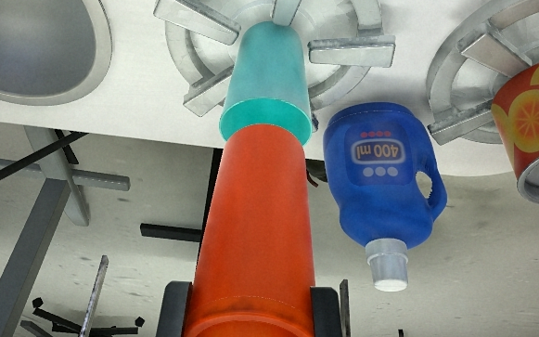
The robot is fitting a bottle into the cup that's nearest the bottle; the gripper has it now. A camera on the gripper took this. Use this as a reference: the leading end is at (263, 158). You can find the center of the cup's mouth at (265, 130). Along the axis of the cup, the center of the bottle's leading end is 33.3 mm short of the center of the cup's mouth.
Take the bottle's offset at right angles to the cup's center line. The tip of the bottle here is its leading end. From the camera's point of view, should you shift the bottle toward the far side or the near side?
The far side
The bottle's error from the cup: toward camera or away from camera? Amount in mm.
Toward camera, 20.8 mm.
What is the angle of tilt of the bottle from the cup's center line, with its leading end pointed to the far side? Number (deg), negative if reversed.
18.6
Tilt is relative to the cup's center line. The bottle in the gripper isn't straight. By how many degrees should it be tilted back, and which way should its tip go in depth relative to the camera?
18.6°, tip toward the camera
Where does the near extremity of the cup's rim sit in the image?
(267, 98)
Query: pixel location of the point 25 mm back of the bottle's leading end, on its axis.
(260, 197)
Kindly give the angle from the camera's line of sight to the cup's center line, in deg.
49.5
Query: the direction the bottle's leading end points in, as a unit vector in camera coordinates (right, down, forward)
[0.08, -0.56, 0.83]
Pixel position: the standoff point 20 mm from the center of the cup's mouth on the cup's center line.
(263, 162)
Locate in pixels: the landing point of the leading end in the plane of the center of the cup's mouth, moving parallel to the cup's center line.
(267, 101)
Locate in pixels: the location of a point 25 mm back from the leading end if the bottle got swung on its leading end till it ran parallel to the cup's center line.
(260, 210)
